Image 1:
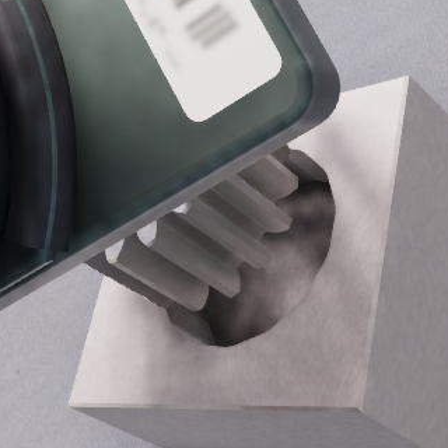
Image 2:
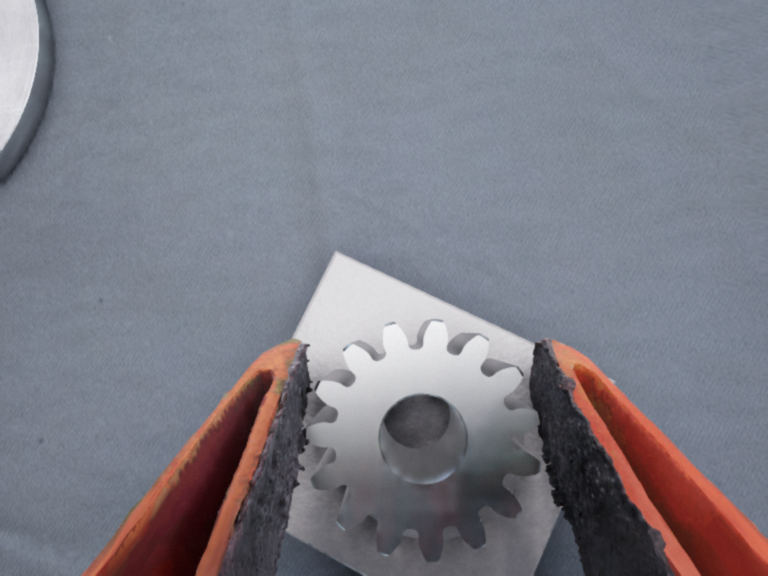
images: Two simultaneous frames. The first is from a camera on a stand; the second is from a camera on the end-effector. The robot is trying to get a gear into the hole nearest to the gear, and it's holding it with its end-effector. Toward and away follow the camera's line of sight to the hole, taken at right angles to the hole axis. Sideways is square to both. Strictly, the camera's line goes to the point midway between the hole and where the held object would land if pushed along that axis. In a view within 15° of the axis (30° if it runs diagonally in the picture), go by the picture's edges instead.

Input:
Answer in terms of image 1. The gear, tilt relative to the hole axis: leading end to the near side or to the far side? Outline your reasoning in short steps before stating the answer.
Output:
If it were straight, the gear would be seen about 51° from end-on
It's seen about 46° from end-on
Its back end leans 51 - 46 = 5° to the near side, so its leading end points to the far side
=> Far side
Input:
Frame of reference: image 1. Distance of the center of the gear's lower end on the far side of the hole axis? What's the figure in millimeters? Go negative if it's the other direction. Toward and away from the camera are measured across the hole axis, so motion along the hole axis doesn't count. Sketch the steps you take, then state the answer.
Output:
Leading end at (208, 213), hole at (242, 243)
Gap along the axis ≈ 5.4 mm
Pushed straight in, it lands at (225, 224)
Its miss has a component of 24.0 px to the far side
Scale that way ≈ 3.25 px/mm
Offset = 24.0 / 3.25 = 7.4 mm
=> 7.4
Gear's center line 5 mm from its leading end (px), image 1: (194, 203)
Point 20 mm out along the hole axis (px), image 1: (176, 198)
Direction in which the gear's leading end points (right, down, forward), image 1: [0.63, 0.44, 0.65]
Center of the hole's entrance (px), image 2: (429, 441)
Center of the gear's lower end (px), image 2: (416, 414)
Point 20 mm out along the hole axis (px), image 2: (431, 457)
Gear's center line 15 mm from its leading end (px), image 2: (419, 427)
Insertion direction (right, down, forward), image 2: [0.07, 0.15, 0.99]
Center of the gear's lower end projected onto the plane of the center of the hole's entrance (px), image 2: (416, 411)
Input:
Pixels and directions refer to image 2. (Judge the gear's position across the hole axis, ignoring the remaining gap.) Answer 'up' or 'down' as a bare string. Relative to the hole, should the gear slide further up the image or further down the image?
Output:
down
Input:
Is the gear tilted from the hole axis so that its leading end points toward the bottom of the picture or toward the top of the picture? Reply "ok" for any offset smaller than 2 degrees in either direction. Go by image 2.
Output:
Up
